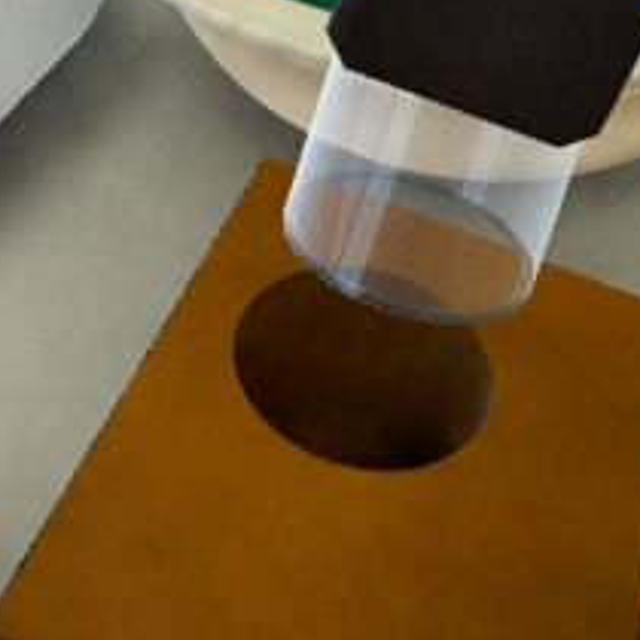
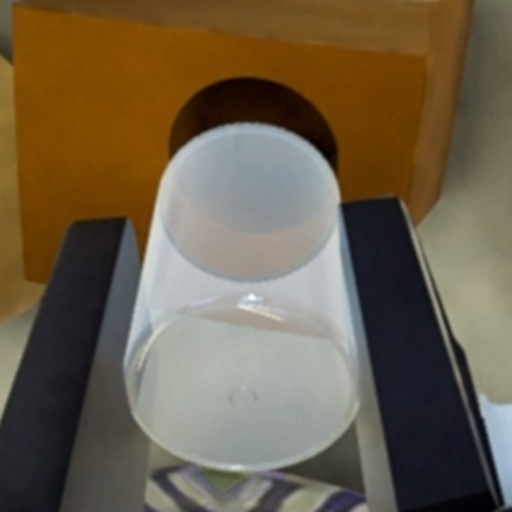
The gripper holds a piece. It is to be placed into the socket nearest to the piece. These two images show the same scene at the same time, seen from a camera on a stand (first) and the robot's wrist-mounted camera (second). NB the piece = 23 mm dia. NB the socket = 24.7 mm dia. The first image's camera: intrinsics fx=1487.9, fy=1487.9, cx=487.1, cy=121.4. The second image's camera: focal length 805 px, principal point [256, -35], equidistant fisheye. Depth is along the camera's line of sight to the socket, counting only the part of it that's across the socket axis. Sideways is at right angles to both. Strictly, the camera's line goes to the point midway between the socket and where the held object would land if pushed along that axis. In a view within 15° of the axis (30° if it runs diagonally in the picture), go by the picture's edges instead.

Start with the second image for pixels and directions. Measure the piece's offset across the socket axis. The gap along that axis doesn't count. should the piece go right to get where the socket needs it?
no
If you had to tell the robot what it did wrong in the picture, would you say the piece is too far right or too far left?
I'd say it's too far right.
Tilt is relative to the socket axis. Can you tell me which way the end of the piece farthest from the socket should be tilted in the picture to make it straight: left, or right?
Left
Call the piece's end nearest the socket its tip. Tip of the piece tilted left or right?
Left
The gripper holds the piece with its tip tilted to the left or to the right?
The tip is tilted to the left.
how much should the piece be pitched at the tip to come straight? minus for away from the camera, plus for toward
+5°
